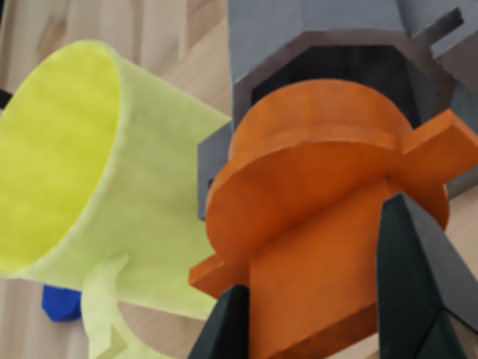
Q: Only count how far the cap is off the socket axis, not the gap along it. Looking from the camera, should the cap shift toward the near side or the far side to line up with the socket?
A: Far side

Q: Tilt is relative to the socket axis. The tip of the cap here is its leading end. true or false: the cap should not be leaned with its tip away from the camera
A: true

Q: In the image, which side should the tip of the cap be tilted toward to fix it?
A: Left

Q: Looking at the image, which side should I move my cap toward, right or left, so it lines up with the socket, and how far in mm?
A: Right, 5 mm

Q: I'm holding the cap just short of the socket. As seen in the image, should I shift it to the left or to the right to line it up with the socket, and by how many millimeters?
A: To the right, 5 mm

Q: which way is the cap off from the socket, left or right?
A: left
